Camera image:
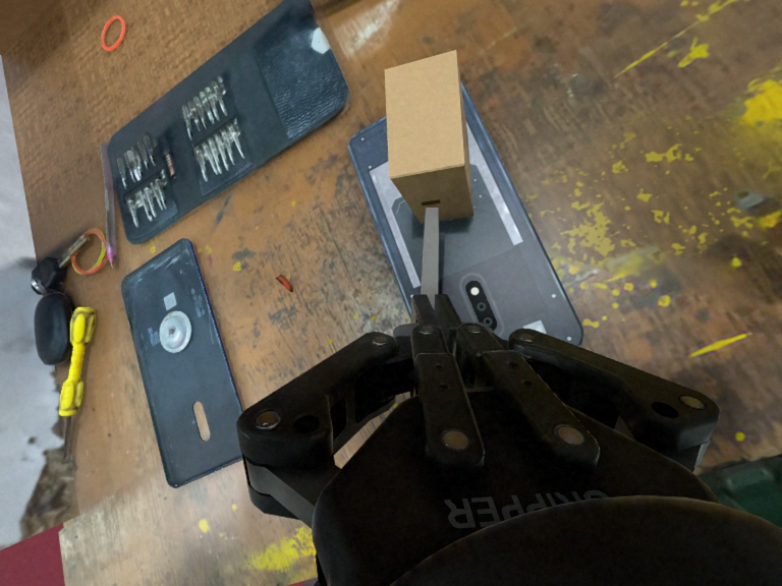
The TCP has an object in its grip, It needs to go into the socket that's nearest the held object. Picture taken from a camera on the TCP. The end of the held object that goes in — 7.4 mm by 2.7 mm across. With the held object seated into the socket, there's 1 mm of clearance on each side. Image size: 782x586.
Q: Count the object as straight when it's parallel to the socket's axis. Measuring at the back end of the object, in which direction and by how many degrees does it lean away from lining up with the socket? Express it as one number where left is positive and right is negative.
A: +5°
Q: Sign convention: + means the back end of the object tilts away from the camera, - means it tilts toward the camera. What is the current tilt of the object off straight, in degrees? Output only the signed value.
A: +20
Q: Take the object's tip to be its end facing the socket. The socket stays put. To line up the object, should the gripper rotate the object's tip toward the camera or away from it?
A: Rotate the tip 20° away from the camera.
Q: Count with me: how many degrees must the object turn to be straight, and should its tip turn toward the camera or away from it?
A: 20 degrees, away from the camera.
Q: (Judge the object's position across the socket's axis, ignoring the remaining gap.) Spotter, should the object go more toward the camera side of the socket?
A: No
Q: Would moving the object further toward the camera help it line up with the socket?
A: No
